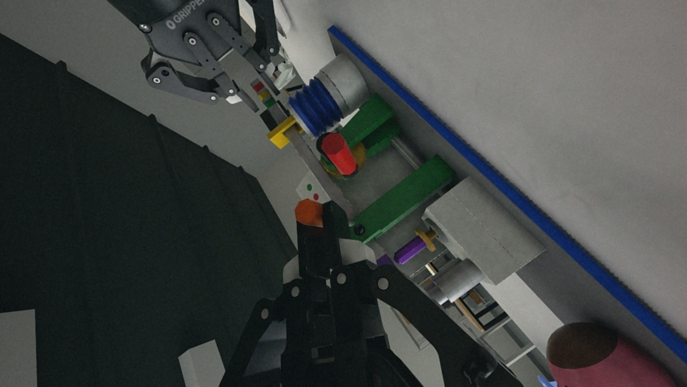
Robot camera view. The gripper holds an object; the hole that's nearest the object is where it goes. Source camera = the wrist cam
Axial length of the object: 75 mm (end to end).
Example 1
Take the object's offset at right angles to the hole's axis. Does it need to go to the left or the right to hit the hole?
right

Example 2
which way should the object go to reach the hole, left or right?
right

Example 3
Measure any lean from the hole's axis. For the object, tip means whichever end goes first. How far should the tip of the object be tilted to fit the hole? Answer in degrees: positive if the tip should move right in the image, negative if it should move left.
-9°

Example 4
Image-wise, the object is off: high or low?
High

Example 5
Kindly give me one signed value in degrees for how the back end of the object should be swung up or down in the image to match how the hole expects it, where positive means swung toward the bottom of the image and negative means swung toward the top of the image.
-2°

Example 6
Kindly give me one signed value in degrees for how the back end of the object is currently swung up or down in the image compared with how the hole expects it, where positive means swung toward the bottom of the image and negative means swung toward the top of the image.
+2°
